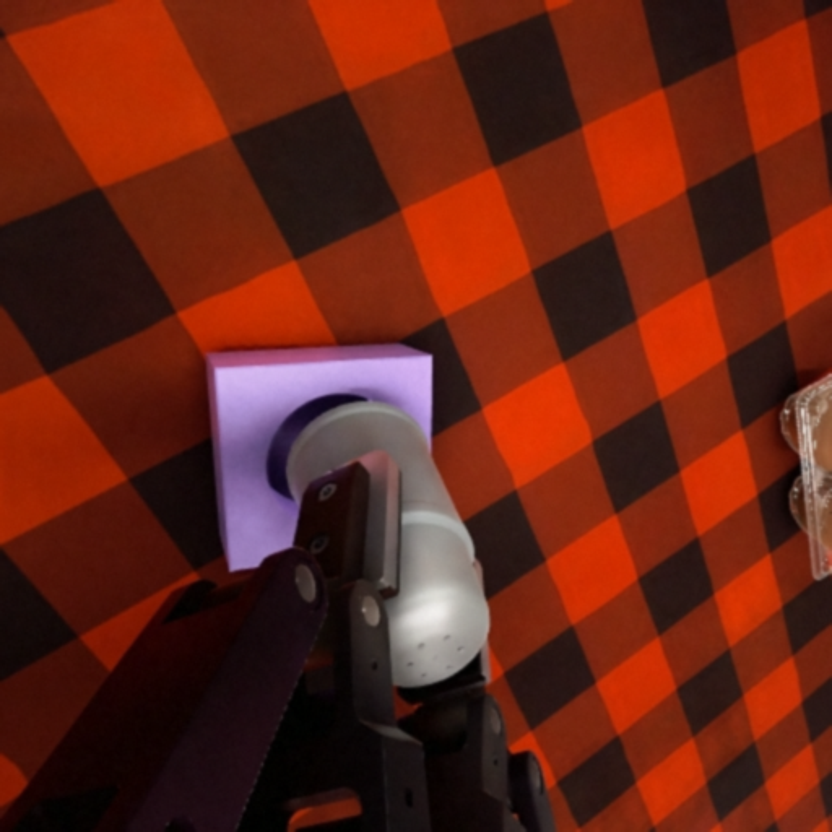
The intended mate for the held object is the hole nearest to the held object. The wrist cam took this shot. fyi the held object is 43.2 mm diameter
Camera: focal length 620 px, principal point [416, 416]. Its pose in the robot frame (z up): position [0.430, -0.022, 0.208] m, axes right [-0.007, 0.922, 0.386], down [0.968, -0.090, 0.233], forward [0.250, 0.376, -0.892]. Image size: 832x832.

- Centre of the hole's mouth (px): [337, 461]
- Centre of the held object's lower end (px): [358, 462]
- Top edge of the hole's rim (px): [335, 392]
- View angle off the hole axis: 24 degrees
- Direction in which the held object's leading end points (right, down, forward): [-0.29, -0.49, 0.82]
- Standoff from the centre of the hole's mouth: 8 mm
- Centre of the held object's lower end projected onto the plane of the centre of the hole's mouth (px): [350, 454]
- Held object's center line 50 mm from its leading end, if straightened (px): [424, 527]

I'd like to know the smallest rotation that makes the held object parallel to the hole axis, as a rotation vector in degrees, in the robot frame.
[-5, -16, 0]

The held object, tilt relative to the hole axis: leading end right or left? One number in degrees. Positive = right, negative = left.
+5

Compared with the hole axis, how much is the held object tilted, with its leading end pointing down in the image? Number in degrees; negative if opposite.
-16

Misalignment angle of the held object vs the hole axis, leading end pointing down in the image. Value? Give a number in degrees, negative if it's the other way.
-16

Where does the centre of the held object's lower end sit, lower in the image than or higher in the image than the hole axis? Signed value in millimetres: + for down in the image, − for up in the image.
-2

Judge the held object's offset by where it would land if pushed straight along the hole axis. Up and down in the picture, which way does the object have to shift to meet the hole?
Down

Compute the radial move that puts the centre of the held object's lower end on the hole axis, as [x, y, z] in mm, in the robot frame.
[1.9, -4.2, 0.0]
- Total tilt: 16 degrees
